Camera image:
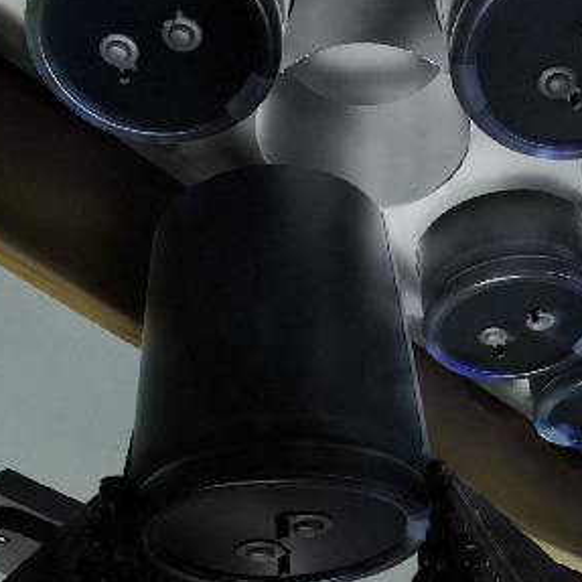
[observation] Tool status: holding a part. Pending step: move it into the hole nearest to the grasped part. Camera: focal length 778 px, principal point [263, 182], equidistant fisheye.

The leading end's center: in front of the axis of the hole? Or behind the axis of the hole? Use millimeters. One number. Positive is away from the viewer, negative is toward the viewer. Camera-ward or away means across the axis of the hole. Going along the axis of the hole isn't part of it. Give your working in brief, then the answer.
Leading end at [271, 250], hole at [363, 134]
Gap along the axis ≈ 27.6 mm
Pushed straight in, it lands at [286, 138]
Its miss has a component of 9.8 px away from the viewer
Scale that way ≈ 4.13 px/mm
Offset = 9.8 / 4.13 = 2.4 mm
Answer: 2.4

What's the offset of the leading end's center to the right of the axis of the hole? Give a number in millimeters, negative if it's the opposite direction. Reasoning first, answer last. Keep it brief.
Leading end at [271, 250], hole at [363, 134]
Gap along the axis ≈ 27.6 mm
Pushed straight in, it lands at [286, 138]
Its miss has a component of 77.2 px to the left
Scale that way ≈ 5.41 px/mm
Offset = 77.2 / 5.41 = 14.3 mm
Answer: -14.3

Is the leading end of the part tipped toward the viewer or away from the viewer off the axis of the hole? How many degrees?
2 degrees away

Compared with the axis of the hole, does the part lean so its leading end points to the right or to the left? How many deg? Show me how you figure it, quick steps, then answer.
Leading end at [271, 250]
50 mm back along its center line: [283, 545]
If it were straight, that would be at [231, 549]
The difference has a component of 52.0 px to the right
At about 8.17 px/mm, that's 52.0 / 8.17 = 6.4 mm
Its back end leans asin(6.4 / 50) = 7° that way, so its leading end points to the left
Answer: 7 degrees left
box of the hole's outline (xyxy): [257, 45, 469, 209]
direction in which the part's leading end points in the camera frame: [-0.02, -0.66, 0.75]
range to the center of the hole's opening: 14.3 cm
